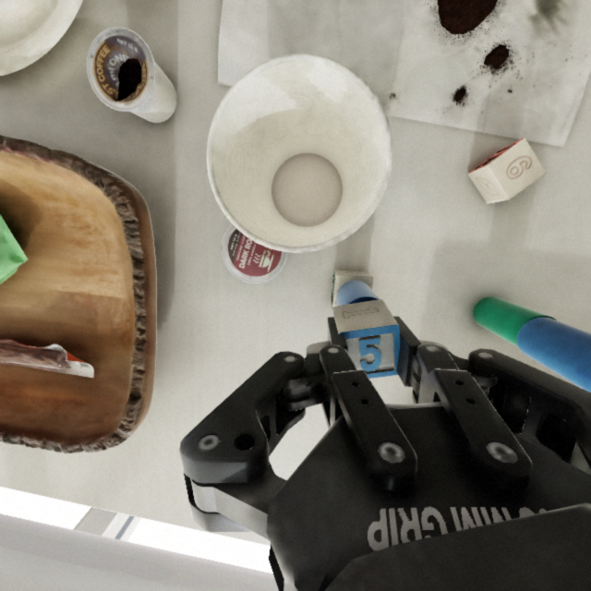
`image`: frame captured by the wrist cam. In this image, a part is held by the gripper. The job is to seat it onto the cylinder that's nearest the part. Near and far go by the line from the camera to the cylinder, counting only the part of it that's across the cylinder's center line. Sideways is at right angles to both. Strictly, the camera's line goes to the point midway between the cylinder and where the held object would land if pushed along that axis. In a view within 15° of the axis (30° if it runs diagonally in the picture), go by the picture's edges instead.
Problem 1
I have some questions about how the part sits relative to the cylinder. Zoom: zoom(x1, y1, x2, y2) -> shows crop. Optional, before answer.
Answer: zoom(310, 290, 410, 390)
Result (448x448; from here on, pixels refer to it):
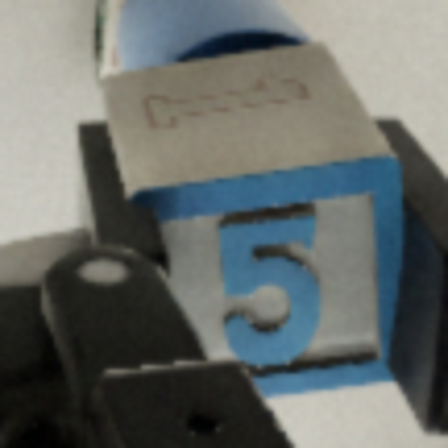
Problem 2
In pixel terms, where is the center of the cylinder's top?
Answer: [250, 136]
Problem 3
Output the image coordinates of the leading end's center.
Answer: [222, 159]
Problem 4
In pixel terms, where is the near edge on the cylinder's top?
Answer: [205, 40]
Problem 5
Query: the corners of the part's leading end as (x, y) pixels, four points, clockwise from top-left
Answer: [98, 73], [328, 40], [340, 239], [125, 268]
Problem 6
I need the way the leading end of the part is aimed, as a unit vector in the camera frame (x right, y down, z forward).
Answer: [0.02, -0.38, 0.92]
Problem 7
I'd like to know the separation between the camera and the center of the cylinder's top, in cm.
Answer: 18.4 cm
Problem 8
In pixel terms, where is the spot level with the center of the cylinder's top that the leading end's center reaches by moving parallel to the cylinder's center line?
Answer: [217, 147]
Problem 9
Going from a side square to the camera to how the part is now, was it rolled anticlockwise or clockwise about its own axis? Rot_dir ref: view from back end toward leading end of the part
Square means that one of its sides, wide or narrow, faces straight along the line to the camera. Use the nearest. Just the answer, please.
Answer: Clockwise
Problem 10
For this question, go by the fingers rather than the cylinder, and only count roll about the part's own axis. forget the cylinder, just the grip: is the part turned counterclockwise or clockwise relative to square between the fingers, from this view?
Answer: counterclockwise
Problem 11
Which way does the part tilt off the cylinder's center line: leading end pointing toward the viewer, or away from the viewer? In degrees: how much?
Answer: Toward, 10.8°
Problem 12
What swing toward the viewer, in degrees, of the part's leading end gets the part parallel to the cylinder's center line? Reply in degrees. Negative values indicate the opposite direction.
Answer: -10.8
